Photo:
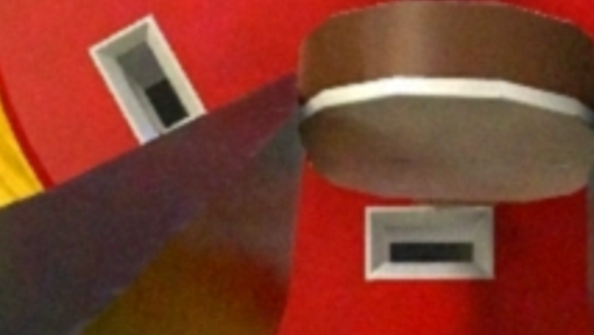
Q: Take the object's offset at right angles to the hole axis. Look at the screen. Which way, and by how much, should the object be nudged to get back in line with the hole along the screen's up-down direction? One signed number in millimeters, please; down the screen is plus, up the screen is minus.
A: +4.5 mm
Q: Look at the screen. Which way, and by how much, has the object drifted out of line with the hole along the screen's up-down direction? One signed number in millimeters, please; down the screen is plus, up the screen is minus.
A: -4.5 mm
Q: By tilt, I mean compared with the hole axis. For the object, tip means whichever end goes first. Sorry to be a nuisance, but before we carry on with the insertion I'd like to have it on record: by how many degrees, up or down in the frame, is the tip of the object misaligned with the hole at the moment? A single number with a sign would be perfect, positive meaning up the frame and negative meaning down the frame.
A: -5.6°
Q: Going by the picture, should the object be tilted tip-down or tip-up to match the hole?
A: tip-up
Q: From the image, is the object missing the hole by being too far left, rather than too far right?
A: No
